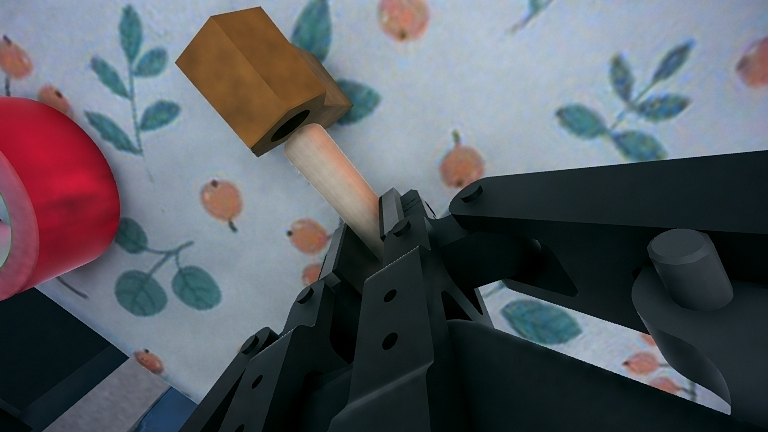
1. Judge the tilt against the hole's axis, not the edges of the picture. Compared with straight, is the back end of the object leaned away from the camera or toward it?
Away from the camera
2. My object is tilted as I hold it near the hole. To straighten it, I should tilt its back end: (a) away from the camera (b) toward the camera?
b
